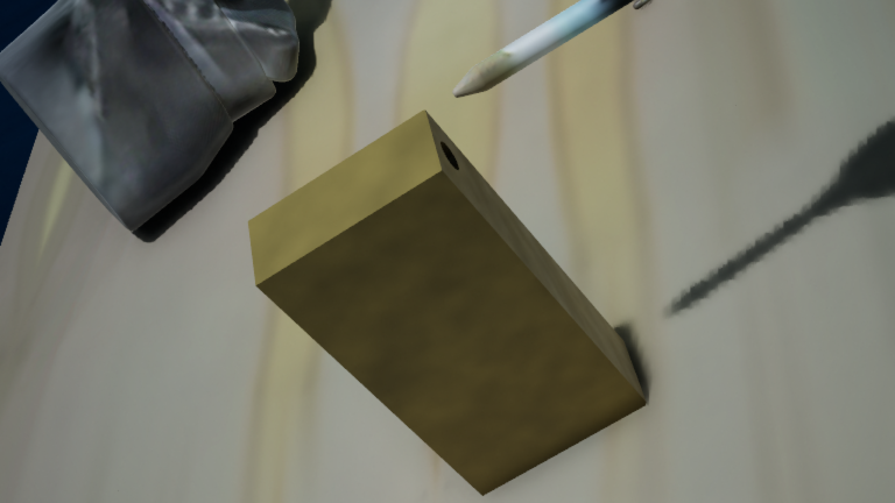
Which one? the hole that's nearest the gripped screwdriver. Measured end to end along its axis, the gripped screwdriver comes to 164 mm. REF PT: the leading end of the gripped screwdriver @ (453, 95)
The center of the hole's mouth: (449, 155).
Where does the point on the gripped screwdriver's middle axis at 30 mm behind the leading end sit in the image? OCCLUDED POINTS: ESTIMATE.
(582, 13)
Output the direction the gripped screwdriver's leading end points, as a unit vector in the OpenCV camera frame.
[-0.84, 0.54, 0.05]
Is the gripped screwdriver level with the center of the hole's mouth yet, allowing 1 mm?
No
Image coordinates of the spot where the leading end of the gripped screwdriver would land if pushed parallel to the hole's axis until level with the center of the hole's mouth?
(421, 115)
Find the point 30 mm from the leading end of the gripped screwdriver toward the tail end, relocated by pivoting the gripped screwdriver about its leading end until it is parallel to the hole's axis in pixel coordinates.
(582, 13)
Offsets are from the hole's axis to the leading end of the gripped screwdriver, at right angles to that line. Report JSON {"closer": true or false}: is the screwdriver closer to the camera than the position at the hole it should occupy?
{"closer": true}
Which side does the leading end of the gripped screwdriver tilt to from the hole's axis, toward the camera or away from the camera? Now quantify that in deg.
Toward, 12°
